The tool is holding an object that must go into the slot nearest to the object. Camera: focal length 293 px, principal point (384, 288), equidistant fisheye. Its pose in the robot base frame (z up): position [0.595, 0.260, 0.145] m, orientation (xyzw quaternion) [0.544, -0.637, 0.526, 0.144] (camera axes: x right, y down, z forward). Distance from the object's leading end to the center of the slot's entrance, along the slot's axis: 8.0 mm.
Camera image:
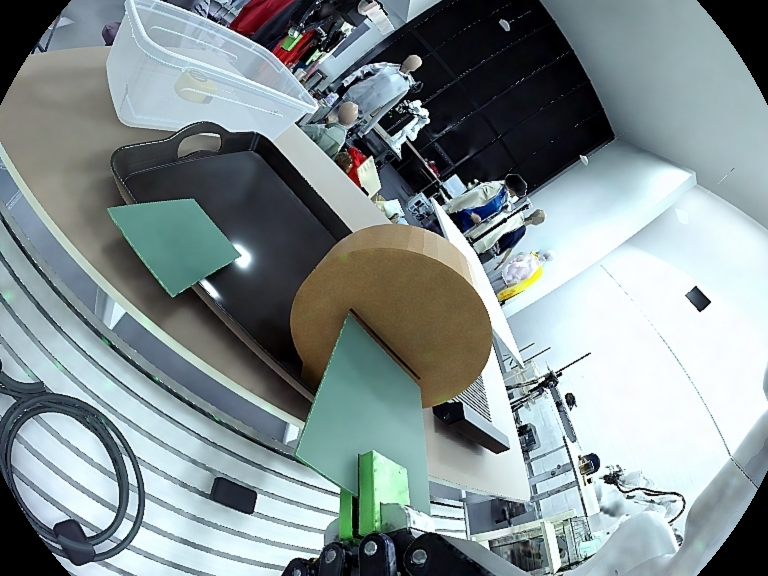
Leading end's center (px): (385, 353)
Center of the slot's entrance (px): (387, 347)
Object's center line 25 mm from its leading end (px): (384, 373)
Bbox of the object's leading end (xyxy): [347, 313, 420, 388]
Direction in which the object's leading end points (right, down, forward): [0.04, -0.32, 0.95]
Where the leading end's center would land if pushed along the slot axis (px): (387, 346)
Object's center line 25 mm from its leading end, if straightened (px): (380, 378)
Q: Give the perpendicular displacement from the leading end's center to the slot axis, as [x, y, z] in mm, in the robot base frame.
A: [-0.2, -0.2, -0.1]
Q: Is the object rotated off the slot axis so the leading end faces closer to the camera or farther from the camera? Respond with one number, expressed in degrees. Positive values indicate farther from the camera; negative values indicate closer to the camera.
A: +10.7
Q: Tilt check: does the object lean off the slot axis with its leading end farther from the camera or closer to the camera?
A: Farther
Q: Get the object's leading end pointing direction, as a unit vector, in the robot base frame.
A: [0.62, -0.76, -0.19]
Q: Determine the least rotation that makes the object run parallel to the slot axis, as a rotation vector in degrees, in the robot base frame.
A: [-8, -7, 4]
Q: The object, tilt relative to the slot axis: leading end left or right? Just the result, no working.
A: Left
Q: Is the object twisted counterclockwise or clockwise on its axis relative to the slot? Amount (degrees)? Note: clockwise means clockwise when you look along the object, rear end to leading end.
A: 0.7° counterclockwise
